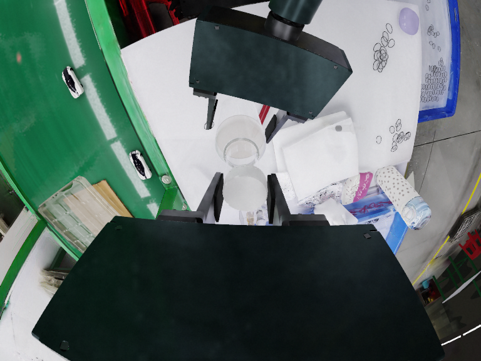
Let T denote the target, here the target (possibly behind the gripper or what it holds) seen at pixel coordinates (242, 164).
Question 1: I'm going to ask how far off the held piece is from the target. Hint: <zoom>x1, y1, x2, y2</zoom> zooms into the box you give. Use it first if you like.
<zoom>190, 110, 290, 210</zoom>
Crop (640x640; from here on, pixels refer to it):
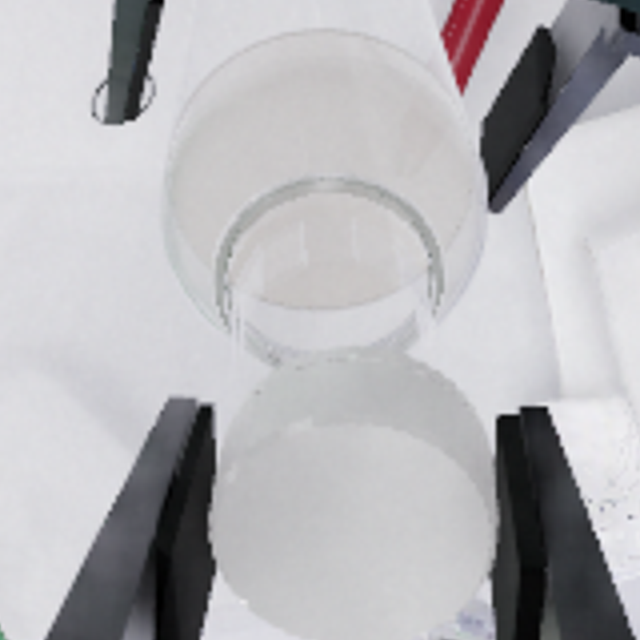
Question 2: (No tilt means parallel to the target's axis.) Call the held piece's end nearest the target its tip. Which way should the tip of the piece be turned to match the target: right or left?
Left
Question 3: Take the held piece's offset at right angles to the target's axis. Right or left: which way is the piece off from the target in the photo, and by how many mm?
Right, 2 mm
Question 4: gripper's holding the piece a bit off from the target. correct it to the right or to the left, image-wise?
to the left
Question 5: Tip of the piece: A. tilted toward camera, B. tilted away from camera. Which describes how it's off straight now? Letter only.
B
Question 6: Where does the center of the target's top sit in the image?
[333, 349]
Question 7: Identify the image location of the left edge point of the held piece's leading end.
[223, 469]
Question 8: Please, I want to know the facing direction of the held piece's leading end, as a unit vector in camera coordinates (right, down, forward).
[0.05, -0.54, 0.84]
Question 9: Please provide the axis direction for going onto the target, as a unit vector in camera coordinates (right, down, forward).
[-0.03, -0.59, 0.81]
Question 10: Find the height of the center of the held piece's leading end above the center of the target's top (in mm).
31
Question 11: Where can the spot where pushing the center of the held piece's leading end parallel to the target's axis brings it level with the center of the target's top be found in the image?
[346, 348]
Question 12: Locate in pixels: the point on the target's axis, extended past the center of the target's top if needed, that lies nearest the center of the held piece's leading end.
[342, 465]
